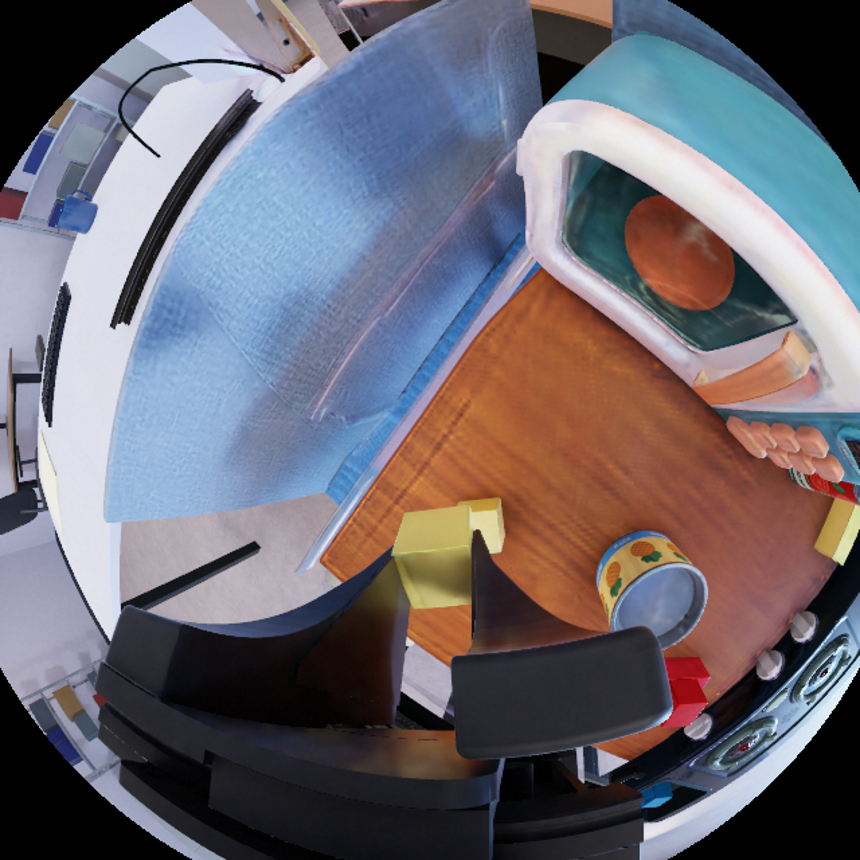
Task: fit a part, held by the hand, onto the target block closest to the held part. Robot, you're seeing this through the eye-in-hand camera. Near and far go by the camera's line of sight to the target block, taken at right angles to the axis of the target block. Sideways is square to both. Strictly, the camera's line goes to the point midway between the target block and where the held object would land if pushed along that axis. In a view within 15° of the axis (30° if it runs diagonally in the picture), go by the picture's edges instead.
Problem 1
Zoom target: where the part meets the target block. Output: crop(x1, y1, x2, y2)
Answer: crop(370, 360, 580, 570)
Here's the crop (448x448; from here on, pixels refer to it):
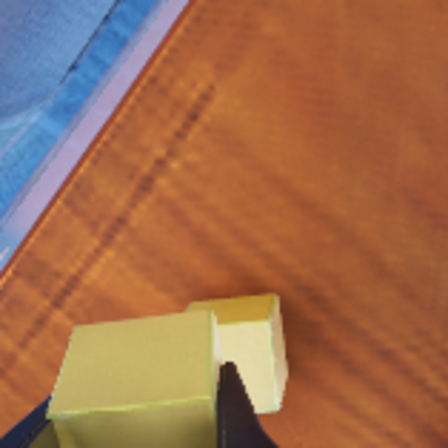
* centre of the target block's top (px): [225, 371]
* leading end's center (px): [157, 376]
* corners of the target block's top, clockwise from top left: [168, 328], [269, 319], [280, 412], [182, 418]
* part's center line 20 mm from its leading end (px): [150, 439]
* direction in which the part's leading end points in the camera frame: [0.10, -0.32, 0.94]
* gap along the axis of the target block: 58.2 mm
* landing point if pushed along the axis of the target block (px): [205, 300]
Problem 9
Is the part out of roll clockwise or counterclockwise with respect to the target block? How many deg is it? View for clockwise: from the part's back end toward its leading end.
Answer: counterclockwise, 1°
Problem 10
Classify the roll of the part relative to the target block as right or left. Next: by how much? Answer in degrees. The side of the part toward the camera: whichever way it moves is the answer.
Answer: left, 1°
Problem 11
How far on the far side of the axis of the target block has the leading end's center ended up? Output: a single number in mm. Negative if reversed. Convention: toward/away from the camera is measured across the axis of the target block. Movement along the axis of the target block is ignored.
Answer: -17.0
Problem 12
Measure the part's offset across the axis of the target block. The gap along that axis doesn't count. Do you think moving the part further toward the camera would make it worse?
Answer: Yes
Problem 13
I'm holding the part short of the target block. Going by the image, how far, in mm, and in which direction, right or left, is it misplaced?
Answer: 14.2 mm, left
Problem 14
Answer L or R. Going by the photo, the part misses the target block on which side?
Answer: L
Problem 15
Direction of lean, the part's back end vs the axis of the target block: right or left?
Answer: right
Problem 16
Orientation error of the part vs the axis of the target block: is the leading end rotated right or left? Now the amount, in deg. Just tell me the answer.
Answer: left, 15°
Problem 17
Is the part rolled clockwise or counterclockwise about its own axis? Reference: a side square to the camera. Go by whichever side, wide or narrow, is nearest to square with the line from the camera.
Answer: counterclockwise
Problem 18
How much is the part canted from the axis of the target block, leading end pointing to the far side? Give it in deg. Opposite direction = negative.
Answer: -9
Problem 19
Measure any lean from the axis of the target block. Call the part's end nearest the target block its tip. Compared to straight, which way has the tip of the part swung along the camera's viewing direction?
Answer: Toward the camera
